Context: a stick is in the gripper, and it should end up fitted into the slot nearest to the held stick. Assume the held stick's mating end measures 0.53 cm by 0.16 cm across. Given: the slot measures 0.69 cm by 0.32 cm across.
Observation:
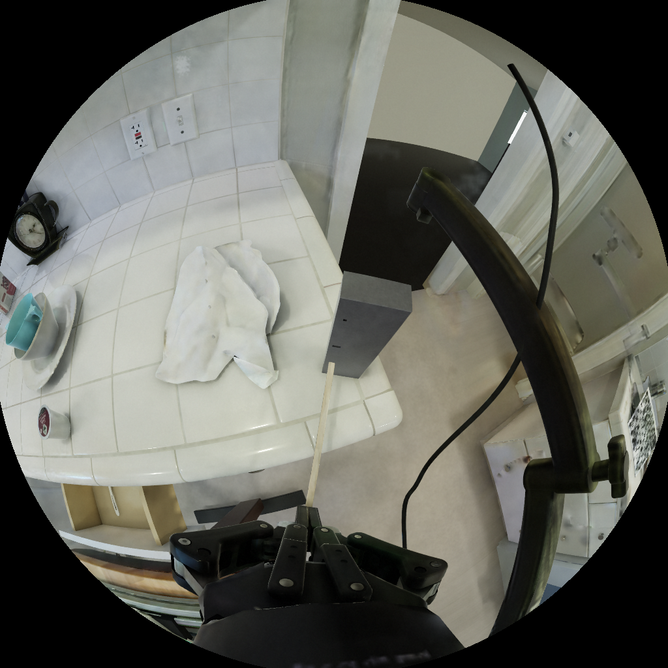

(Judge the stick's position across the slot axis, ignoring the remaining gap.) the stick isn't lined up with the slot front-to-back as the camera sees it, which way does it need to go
forward, toward the camera
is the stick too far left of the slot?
yes
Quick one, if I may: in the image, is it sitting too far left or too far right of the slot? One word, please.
left
